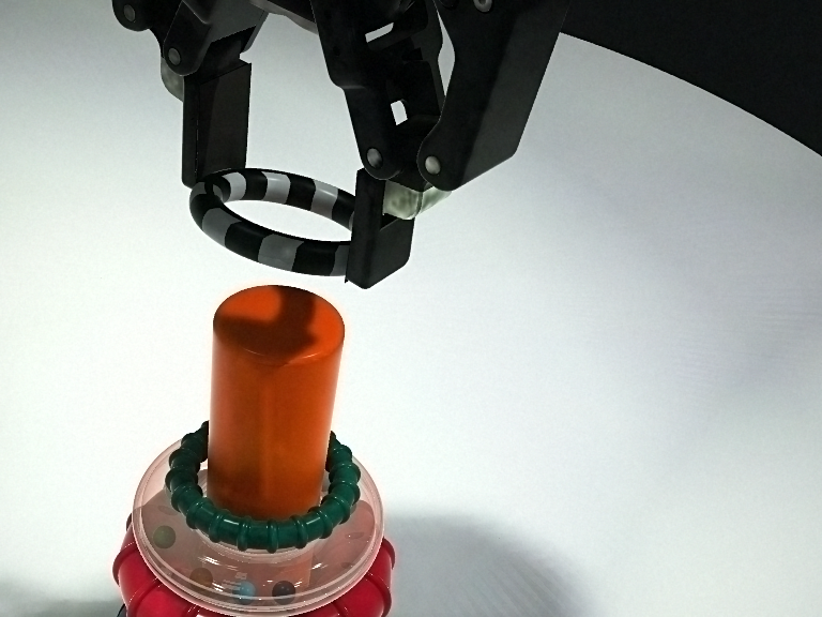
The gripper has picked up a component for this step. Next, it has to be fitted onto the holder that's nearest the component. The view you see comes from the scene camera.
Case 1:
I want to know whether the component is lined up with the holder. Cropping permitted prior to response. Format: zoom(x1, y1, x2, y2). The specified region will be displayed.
zoom(130, 90, 420, 380)
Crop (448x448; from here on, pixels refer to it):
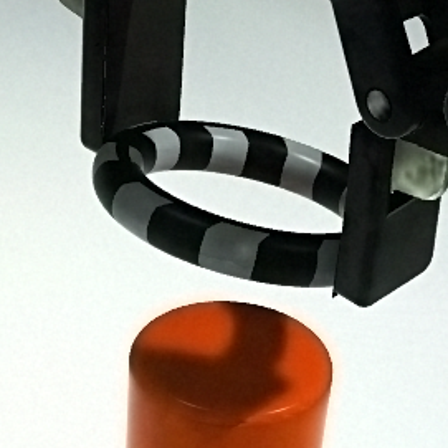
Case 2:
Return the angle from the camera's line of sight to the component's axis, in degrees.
68
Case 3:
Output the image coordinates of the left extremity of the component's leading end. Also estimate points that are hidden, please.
x=95, y=189
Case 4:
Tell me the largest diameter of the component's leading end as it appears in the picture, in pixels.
302
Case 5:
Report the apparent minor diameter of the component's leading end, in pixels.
112
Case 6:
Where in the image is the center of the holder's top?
x=232, y=351
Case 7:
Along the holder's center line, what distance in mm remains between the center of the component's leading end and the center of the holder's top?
29.4 mm
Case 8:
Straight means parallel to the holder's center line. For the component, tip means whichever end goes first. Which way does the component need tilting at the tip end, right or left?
Right
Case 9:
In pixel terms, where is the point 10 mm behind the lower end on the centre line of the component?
x=255, y=177
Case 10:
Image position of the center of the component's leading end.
x=243, y=224
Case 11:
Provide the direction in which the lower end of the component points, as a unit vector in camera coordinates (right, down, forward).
[-0.27, 0.88, 0.40]
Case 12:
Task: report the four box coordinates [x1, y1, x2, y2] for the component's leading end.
[94, 161, 387, 294]
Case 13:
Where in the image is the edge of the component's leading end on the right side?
x=388, y=259
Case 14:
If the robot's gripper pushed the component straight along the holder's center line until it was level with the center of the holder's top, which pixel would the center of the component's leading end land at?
x=231, y=349
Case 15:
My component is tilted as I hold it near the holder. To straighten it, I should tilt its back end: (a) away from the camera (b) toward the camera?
b
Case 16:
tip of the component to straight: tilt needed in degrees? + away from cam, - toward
+10°
